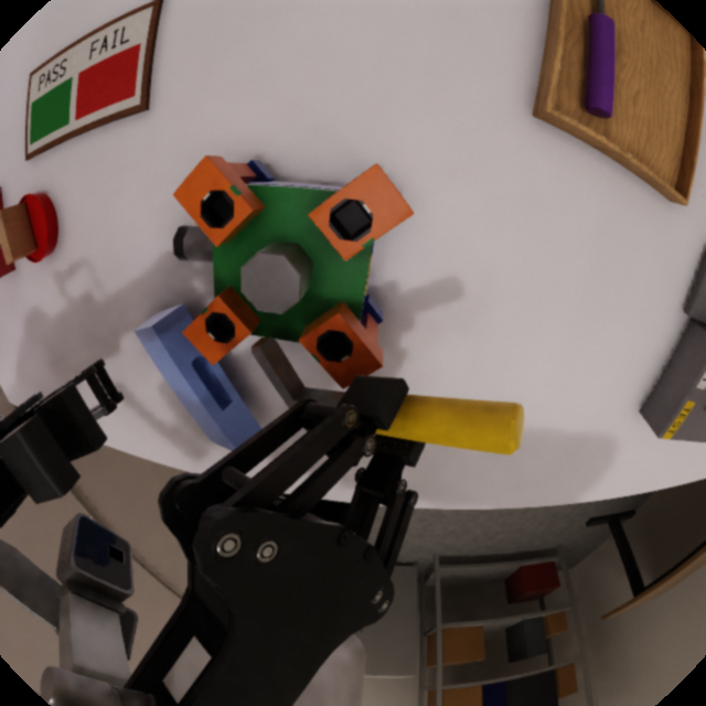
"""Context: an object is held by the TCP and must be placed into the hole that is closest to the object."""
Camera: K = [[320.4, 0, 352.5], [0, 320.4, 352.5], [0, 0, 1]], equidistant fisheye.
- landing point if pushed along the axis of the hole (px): (206, 369)
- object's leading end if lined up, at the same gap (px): (283, 393)
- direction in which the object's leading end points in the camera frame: [-0.75, 0.00, 0.66]
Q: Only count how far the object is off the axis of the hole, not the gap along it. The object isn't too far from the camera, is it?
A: No, it isn't.
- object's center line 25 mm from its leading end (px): (312, 378)
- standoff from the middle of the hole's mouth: 71.7 mm
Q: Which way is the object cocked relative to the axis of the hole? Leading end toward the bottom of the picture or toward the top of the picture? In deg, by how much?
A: up, 0.8 degrees
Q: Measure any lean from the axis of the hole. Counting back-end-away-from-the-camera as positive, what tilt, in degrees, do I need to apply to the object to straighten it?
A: 4.2 degrees
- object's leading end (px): (276, 375)
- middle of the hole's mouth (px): (212, 383)
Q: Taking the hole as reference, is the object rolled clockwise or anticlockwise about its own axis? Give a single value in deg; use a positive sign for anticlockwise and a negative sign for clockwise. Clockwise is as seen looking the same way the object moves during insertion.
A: 2.3
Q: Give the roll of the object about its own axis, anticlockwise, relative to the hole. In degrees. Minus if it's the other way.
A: 2.3
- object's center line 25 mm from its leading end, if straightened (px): (316, 378)
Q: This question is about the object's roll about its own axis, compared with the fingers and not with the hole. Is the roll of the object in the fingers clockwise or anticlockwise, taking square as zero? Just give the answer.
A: clockwise
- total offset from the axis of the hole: 9.6 mm
